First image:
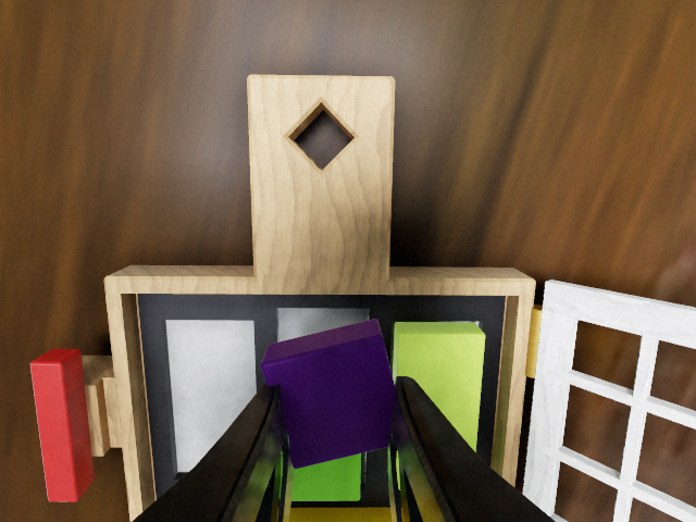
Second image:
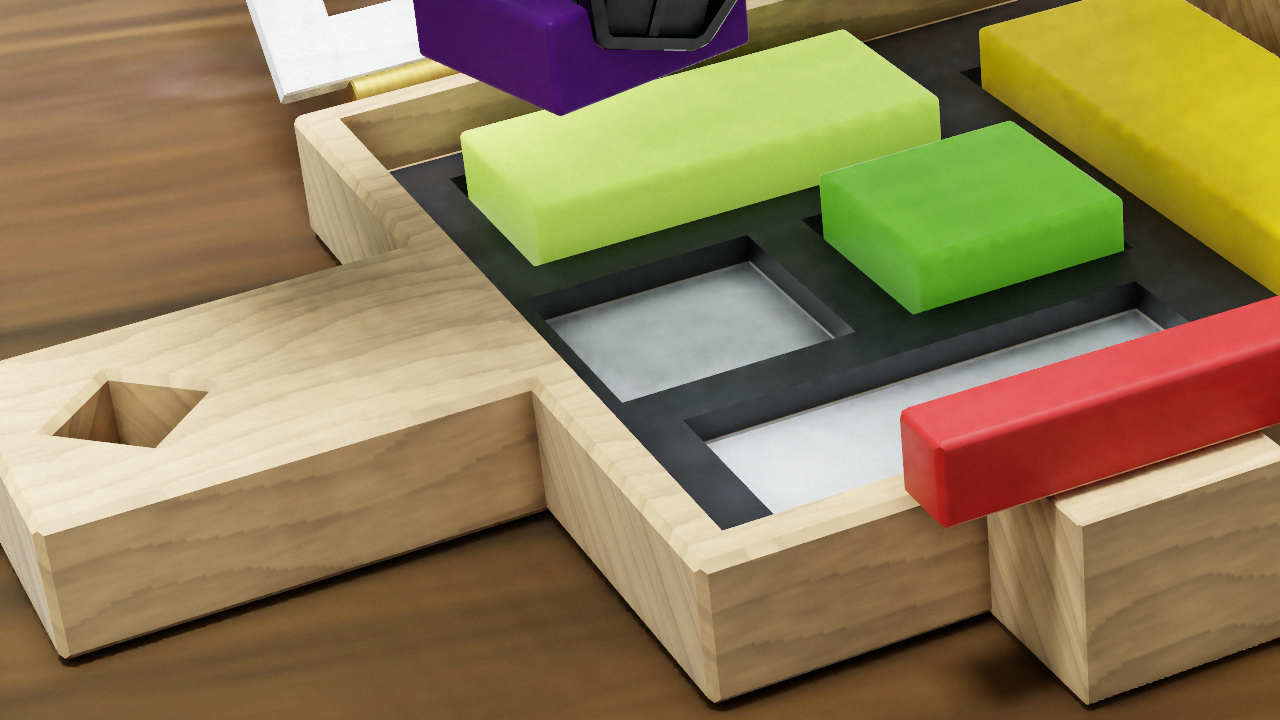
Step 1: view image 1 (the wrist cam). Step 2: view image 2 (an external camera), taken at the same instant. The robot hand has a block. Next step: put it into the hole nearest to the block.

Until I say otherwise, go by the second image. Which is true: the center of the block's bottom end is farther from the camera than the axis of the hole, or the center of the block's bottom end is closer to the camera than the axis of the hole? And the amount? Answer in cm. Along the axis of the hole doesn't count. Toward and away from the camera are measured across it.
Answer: 0.17 cm farther
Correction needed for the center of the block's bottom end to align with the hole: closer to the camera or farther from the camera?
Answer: closer
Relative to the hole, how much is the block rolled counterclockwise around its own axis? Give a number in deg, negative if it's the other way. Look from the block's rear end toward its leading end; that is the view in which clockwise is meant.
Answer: 14.5
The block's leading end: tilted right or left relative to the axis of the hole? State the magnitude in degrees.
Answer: 0.5° left
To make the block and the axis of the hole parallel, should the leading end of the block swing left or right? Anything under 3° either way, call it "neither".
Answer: neither
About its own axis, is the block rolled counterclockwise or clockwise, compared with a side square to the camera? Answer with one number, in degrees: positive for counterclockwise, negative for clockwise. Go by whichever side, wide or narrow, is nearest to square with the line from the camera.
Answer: 34.9
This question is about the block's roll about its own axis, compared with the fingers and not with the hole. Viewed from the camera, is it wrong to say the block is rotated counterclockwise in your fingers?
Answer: No
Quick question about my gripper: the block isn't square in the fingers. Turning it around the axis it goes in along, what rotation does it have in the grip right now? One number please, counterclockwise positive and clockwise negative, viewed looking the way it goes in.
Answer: 13.3°
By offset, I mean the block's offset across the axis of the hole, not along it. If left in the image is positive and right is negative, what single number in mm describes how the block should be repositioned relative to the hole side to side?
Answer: -8.6 mm
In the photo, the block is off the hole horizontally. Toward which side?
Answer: The left side
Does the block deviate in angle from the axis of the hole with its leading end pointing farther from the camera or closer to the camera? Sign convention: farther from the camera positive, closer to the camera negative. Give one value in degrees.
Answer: -1.1
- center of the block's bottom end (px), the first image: [335, 380]
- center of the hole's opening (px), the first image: [322, 351]
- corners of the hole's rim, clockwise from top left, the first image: [276, 307], [369, 308], [367, 393], [278, 393]
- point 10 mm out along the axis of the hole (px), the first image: [321, 365]
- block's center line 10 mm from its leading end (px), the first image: [336, 402]
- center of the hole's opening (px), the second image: [687, 315]
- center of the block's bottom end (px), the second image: [583, 50]
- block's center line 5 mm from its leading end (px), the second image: [579, 9]
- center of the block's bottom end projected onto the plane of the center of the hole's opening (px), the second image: [614, 316]
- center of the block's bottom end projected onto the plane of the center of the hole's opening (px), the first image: [337, 330]
